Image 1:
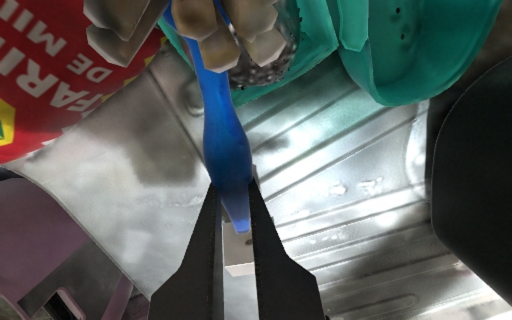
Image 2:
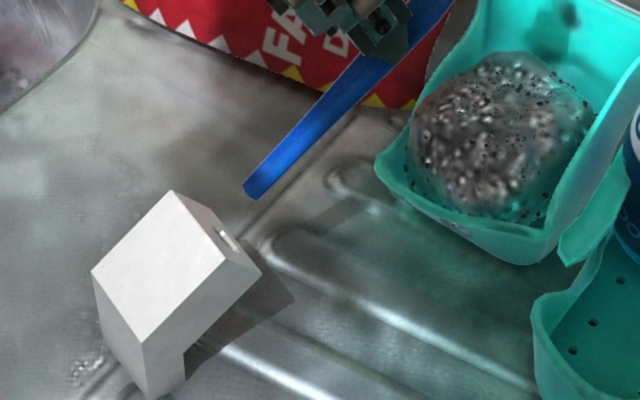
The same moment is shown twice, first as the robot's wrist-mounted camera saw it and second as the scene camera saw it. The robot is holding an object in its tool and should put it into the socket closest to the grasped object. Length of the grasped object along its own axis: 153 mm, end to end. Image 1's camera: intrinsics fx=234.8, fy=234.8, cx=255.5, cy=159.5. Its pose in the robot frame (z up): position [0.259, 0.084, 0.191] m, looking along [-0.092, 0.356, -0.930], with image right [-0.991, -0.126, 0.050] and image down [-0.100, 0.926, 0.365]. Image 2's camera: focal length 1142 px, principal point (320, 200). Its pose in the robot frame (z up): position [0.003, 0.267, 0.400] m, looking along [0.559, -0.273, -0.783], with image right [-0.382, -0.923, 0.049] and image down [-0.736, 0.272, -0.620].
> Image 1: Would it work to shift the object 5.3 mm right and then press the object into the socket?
No. Swing the object's tail end 6° away from the camera, pivoting on its leading end. Then make that move, and slide it straight in.
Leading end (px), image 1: (242, 230)
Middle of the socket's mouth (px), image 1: (252, 235)
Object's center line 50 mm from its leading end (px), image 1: (237, 205)
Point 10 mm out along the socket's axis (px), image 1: (251, 231)
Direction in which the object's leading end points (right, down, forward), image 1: [0.00, 0.47, 0.88]
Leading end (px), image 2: (248, 194)
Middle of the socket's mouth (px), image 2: (224, 237)
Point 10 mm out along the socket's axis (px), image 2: (243, 218)
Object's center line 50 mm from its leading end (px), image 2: (340, 96)
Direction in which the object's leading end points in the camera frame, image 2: [-0.68, 0.70, 0.23]
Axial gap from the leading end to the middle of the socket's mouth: 17.2 mm
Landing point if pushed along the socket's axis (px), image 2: (215, 227)
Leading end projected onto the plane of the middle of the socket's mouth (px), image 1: (245, 237)
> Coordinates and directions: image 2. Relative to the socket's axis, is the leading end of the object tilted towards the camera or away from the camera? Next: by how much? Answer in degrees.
Away, 6°
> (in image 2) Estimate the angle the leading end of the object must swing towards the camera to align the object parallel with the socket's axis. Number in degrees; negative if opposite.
+6
